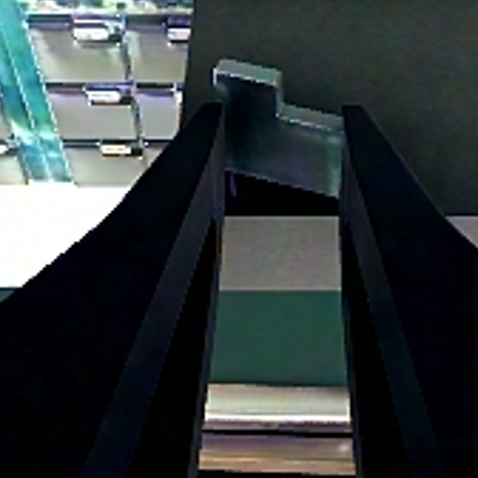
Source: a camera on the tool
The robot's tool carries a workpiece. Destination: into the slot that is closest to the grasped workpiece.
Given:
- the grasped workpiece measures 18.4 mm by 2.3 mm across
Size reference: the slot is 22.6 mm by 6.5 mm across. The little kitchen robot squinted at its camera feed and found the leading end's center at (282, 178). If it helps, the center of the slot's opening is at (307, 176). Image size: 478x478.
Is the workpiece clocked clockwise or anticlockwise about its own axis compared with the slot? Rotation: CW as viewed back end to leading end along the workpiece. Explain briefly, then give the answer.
Across its leading end, its midline runs from (222, 163) to (345, 193)
Matched to the slot, that would run from (218, 178) to (346, 178)
So it's rolled about 16° clockwise
=> clockwise
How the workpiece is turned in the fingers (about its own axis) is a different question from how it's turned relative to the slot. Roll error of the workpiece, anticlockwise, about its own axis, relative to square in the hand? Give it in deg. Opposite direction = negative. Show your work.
Across its leading end, its midline runs from (222, 163) to (345, 193)
Square in the fingers, that would run from (218, 177) to (346, 179)
So it's rolled about 16° clockwise
=> -16
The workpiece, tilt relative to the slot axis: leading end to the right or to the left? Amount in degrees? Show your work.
Leading end at (282, 178)
20 mm back along its center line: (282, 79)
If it were straight, that would be at (282, 95)
The difference has a component of 0.8 px to the left
At about 7.78 px/mm, that's 0.8 / 7.78 = 0.1 mm
Its back end leans asin(0.1 / 20) = 0° that way
=> 0°
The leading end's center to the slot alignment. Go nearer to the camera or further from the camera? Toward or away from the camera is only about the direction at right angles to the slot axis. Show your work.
Leading end at (282, 178), slot at (307, 176)
Gap along the axis ≈ 3.7 mm
Pushed straight in, it lands at (282, 191)
Its miss has a component of 15.7 px nearer to the camera
Scale that way ≈ 6.27 px/mm
Offset = 15.7 / 6.27 = 2.5 mm
=> further
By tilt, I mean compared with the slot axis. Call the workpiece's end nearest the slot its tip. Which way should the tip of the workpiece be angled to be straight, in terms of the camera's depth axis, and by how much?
Away from the camera, 8°
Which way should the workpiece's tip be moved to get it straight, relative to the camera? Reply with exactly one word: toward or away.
away
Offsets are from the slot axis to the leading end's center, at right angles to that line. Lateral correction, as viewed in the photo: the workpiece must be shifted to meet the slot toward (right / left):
Right
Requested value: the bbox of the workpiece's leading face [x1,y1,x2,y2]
[219, 157, 346, 200]
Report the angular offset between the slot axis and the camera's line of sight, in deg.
30
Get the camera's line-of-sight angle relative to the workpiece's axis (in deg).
37
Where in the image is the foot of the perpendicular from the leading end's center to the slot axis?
(308, 163)
